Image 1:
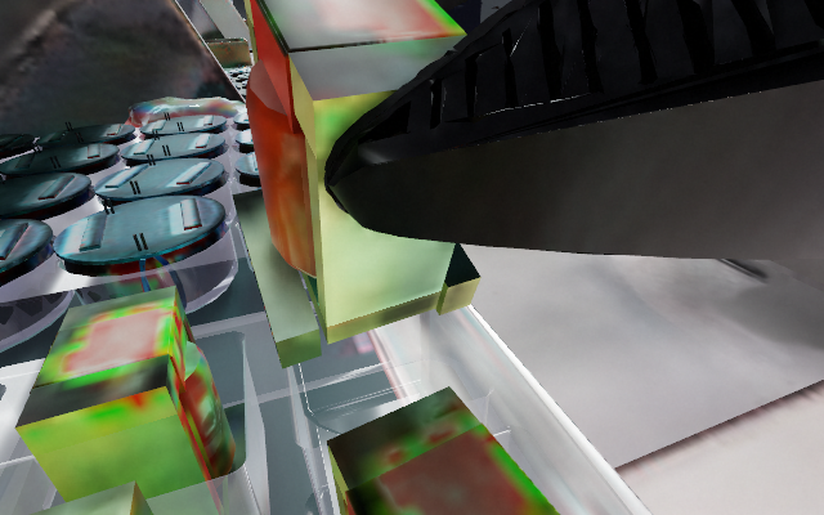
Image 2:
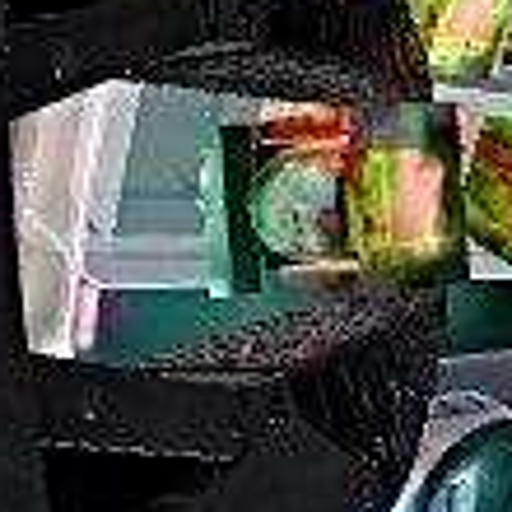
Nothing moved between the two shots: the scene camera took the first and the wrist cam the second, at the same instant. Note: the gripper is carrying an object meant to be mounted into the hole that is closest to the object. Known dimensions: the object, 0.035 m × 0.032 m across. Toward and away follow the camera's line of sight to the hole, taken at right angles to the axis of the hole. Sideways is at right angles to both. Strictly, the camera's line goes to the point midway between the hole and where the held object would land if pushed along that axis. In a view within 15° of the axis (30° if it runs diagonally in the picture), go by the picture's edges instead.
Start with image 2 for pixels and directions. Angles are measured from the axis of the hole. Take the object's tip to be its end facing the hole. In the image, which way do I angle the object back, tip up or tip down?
Tip up

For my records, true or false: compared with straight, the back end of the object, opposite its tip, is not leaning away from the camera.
True

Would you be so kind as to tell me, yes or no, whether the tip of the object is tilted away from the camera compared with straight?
Yes

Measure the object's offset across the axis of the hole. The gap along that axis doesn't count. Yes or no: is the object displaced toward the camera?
No

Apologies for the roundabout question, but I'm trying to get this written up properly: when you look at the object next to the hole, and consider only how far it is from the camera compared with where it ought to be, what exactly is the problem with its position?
It's too far from the camera

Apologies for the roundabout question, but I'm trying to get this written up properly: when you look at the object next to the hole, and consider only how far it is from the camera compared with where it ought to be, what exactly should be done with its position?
Move it closer to the camera

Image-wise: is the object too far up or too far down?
Too far up

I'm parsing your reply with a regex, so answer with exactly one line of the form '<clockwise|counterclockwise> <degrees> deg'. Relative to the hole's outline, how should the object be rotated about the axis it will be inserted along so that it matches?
clockwise 6 deg

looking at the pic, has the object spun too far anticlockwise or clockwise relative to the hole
anticlockwise

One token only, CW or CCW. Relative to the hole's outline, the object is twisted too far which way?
CCW
